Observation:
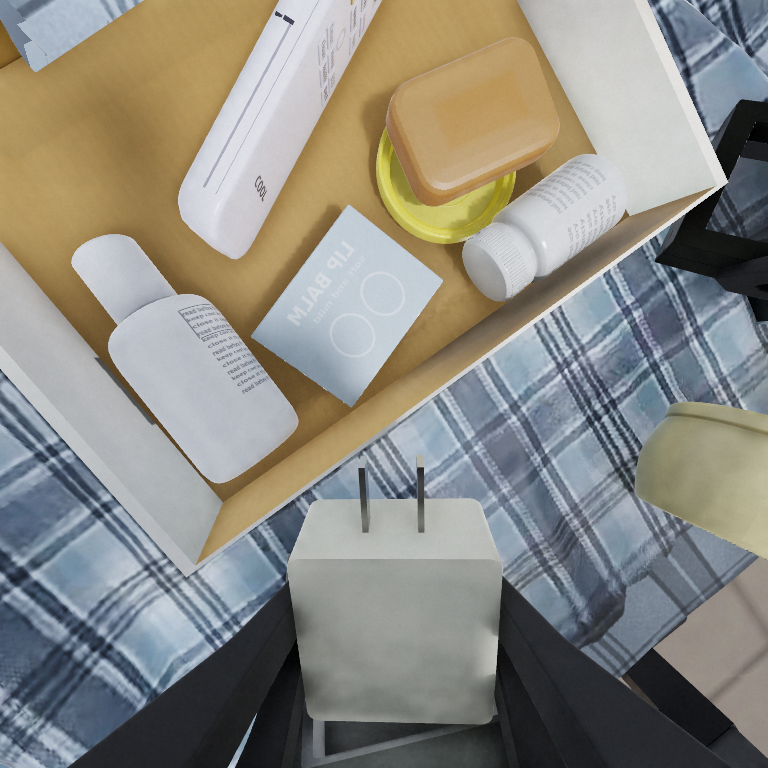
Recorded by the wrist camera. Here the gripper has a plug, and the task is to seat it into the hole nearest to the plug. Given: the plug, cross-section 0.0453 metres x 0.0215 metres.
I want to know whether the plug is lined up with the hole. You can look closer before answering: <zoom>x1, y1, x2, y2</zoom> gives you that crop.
<zoom>180, 318, 630, 768</zoom>
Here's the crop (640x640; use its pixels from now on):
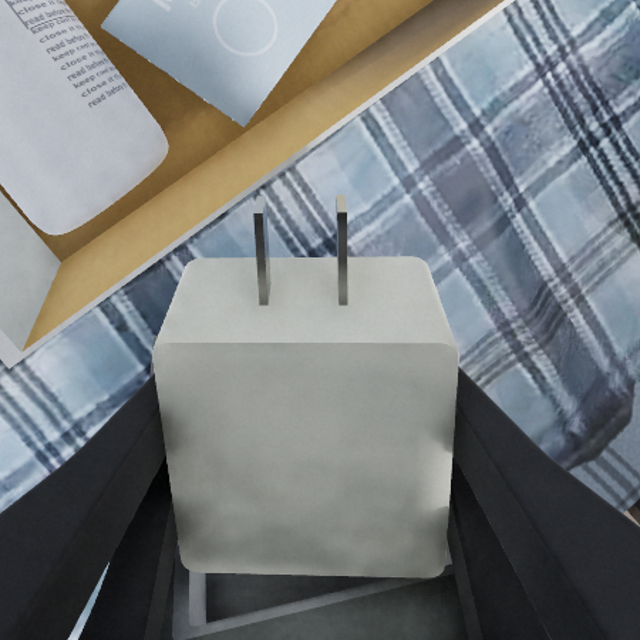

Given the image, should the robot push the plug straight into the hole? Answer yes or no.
No. Swing the plug's tail end 8.3 degrees toward the viewer, pivoting on its leading end. Turn it 11.2 degrees anticlockwise, as seen from its tail end. Then push it straight in.

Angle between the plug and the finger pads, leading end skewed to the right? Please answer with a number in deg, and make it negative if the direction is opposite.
0.1

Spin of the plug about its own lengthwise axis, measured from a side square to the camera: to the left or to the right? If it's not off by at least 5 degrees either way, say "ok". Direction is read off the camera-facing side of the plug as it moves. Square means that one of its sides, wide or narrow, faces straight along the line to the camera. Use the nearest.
ok

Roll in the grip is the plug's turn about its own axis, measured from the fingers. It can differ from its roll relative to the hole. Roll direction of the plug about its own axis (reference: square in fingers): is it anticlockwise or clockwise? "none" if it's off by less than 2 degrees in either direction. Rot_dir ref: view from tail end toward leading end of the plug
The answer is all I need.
none
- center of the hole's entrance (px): [313, 516]
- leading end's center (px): [311, 511]
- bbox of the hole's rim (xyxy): [188, 430, 456, 627]
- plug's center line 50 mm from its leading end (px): [303, 289]
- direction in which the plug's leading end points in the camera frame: [0.04, 0.96, 0.28]
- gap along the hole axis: 2 mm
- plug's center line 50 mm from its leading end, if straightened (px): [297, 323]
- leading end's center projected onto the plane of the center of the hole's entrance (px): [312, 517]
